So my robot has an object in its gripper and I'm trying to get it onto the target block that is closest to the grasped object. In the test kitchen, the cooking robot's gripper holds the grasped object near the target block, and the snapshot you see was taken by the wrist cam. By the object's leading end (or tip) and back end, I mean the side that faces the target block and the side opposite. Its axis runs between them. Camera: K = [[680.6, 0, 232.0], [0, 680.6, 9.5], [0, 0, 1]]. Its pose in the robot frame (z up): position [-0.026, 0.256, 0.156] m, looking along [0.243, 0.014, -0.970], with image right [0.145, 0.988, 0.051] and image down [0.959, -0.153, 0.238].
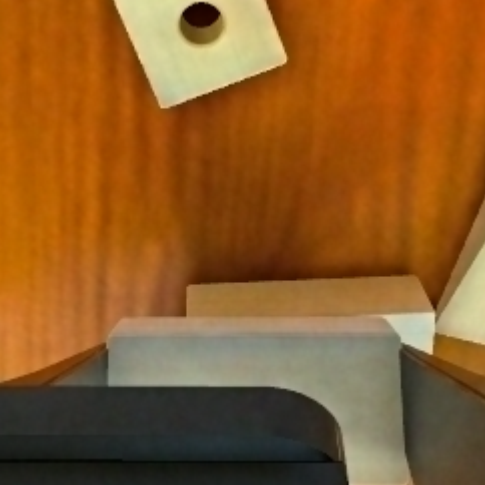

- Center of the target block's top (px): (311, 368)
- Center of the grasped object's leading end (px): (253, 385)
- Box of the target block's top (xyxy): [184, 310, 437, 425]
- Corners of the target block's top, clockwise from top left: (184, 321), (437, 310), (430, 413), (188, 425)
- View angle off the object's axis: 17°
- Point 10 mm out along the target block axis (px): (318, 400)
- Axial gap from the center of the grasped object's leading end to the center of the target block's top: 12 mm
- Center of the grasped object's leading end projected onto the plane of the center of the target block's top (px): (249, 346)

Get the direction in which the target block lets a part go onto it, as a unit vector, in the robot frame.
[0.00, 0.00, -1.00]

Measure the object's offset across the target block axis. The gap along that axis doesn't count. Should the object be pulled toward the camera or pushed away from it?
pushed

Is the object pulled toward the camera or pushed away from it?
pulled

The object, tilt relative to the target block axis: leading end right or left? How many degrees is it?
0°

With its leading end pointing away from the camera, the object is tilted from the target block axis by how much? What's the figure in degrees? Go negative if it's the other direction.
26

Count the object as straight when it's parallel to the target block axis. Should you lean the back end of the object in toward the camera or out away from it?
away

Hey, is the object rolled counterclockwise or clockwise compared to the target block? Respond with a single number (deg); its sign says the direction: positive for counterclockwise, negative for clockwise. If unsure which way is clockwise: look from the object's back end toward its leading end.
-1

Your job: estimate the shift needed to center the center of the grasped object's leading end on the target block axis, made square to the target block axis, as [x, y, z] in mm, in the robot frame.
[9.3, 14.1, 0.0]

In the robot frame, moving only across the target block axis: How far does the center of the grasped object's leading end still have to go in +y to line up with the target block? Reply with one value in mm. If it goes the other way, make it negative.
14

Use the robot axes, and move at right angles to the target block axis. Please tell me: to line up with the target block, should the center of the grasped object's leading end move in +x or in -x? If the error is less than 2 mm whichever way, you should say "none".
+x

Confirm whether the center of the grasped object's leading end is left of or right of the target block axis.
Left

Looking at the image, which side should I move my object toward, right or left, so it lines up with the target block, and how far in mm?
Right, 14 mm
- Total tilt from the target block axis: 26°
